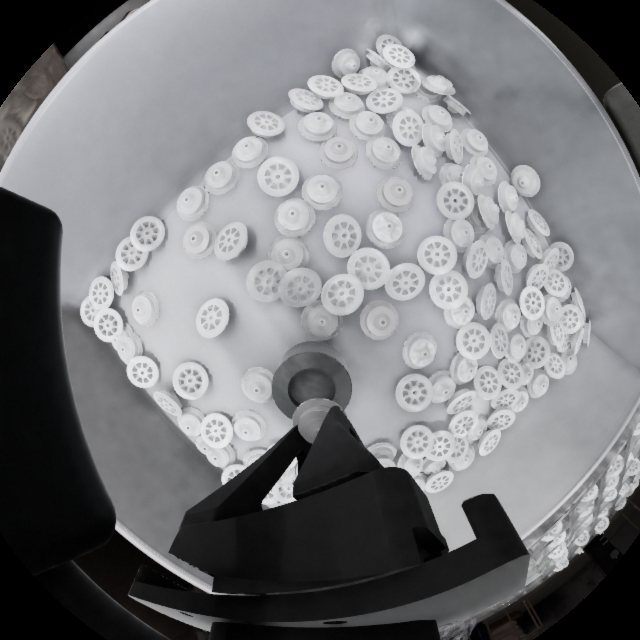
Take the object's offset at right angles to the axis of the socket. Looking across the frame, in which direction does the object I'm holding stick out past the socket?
To the right.

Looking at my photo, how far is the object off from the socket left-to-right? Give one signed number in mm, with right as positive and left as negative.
+5.0 mm

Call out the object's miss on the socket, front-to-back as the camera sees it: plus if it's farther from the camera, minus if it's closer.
+4.0 mm

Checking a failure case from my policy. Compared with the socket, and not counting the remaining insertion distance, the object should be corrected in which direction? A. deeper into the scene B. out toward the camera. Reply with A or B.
B
